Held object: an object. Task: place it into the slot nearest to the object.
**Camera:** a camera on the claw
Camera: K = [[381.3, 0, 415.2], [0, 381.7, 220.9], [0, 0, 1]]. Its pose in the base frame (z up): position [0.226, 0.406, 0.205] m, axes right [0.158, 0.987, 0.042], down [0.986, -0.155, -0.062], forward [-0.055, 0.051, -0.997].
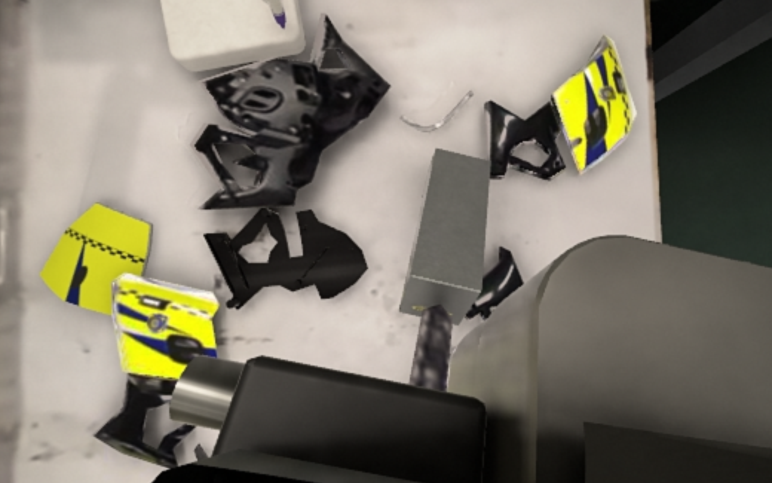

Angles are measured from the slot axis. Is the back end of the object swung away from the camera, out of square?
Yes
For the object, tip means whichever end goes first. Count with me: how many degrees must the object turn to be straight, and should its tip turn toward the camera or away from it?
4.4 degrees, away from the camera.
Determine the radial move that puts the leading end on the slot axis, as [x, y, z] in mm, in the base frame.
[3.2, -2.1, -5.7]
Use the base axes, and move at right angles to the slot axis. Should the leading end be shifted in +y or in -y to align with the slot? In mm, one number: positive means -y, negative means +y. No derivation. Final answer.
+2.1
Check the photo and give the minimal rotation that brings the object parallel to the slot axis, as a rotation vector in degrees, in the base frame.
[-1, -4, -1]
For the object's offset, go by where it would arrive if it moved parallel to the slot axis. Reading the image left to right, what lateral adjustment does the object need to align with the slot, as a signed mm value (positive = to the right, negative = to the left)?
-1.7 mm
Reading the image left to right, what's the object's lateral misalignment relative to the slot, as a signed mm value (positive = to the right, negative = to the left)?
+1.7 mm
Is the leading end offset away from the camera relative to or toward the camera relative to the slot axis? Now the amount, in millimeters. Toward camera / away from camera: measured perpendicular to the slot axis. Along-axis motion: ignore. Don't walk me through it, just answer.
Toward, 6.7 mm
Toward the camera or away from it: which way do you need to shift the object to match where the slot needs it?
Away
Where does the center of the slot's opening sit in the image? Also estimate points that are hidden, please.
(432, 310)
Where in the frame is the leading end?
(437, 304)
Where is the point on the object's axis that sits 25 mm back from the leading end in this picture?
(428, 375)
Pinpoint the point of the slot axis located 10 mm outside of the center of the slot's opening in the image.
(428, 336)
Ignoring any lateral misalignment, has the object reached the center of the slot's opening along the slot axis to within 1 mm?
Yes
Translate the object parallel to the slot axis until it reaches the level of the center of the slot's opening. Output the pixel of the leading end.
(437, 303)
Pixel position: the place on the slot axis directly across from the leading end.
(432, 311)
